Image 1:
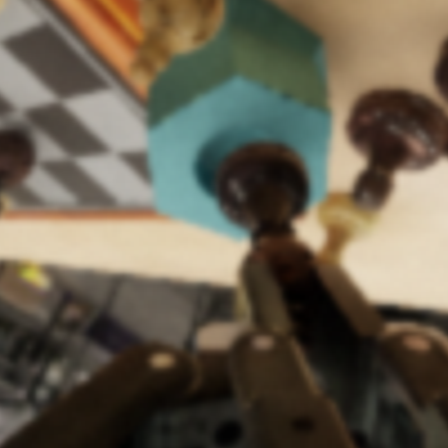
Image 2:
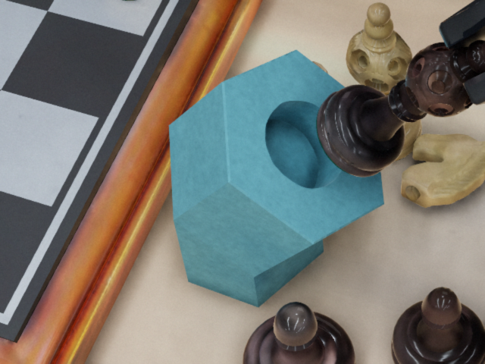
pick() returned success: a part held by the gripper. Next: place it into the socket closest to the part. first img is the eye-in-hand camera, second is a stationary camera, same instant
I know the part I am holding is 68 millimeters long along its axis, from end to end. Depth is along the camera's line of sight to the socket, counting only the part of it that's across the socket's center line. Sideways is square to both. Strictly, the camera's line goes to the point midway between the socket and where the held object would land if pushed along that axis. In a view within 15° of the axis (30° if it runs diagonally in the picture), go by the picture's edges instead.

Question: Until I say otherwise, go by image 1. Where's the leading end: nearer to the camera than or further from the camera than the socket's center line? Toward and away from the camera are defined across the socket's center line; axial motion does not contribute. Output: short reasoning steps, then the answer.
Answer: Image 1: leading end at (260, 180), socket at (238, 167)
Image 2: leading end at (352, 134), socket at (305, 143)
Let g be the gap along the axis, d the offset away from image 1's camera, and s the offset to the right in image 1
s ≈ 5.8 mm
In image 1 it looks 4.8 mm out along the axis: 0.58 g + 0.81 d - 0.02 s = 4.8
In image 2 it looks 13.5 mm out along the axis: 0.64 g - 0.77 d + 0.01 s = 13.5
Solving: g = 15.2 mm, d = -4.8 mm
Answer: nearer
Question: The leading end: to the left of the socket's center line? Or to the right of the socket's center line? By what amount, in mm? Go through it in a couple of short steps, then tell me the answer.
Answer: Leading end at (260, 180), socket at (238, 167)
Gap along the axis ≈ 15.2 mm
Pushed straight in, it lands at (255, 151)
Its miss has a component of 18.5 px to the right
Scale that way ≈ 3.2 px/mm
Offset = 18.5 / 3.2 = 5.8 mm
Answer: right, 5.8 mm
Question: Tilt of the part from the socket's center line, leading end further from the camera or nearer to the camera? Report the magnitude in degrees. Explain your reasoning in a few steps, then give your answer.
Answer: If it were straight, the part would be seen about 37° from end-on
It's seen about 36° from end-on
Its rear end leans 37 - 36 = 1° nearer to the camera, so its leading end points further from the camera
Answer: further, 1 deg
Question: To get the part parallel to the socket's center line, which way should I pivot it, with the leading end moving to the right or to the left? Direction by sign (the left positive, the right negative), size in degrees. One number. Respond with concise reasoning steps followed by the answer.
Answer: Leading end at (260, 180)
50 mm back along its center line: (284, 296)
If it were straight, that would be at (281, 300)
The difference has a component of 3.2 px to the right
At about 4.17 px/mm, that's 3.2 / 4.17 = 0.8 mm
Its rear end leans asin(0.8 / 50) = 1° that way, so its leading end points to the left
Answer: -1
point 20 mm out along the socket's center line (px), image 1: (244, 205)
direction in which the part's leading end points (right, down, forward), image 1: [0.04, -0.65, 0.76]
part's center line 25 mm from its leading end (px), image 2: (403, 103)
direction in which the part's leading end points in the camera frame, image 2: [-0.52, 0.33, 0.79]
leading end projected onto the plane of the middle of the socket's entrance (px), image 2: (325, 152)
